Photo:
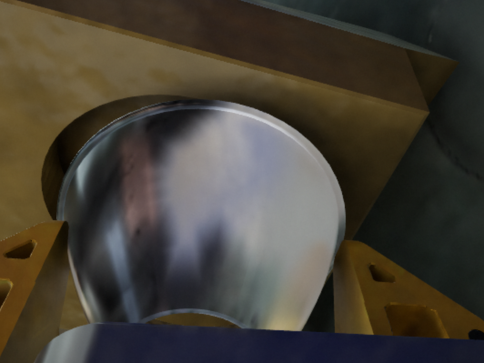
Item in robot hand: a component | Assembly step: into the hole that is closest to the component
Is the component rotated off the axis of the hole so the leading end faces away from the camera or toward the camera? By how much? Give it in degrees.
Away, 9°
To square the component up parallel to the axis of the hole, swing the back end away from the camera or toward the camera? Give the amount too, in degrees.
Away, 9°
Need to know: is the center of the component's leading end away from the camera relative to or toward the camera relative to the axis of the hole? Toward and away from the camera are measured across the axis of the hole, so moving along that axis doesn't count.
Toward
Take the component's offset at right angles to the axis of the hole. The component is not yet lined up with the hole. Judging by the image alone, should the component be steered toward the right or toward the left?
Toward the left
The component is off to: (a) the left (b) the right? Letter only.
b
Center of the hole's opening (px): [172, 202]
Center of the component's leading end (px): [202, 229]
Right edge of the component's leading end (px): [341, 244]
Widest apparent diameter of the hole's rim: 260 px
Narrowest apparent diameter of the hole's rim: 186 px
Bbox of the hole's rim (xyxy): [42, 95, 299, 283]
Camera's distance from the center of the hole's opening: 17.7 cm
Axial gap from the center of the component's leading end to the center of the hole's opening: 18.4 mm
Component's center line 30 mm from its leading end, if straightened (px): [194, 325]
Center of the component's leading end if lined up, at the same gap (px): [165, 248]
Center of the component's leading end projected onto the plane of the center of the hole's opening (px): [207, 183]
